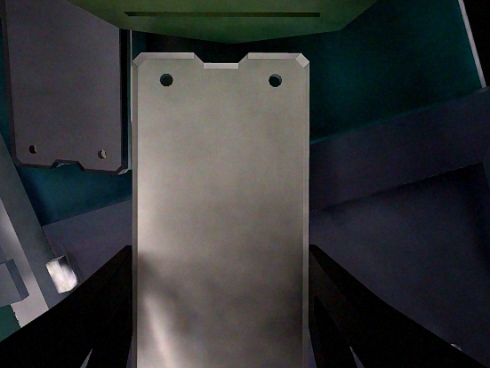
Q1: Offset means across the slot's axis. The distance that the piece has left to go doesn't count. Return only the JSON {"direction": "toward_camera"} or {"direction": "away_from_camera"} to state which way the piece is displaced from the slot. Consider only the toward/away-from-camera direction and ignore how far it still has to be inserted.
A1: {"direction": "away_from_camera"}
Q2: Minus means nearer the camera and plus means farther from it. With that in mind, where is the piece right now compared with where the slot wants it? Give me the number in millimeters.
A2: +8.0 mm
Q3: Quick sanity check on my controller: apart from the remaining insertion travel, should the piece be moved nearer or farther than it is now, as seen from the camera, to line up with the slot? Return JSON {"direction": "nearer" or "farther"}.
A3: {"direction": "nearer"}
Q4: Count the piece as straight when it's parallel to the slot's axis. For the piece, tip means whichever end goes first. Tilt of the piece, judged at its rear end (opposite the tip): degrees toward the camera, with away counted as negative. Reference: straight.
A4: 11°
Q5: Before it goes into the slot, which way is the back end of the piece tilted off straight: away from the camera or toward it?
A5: The back end is tilted 11° toward the camera.
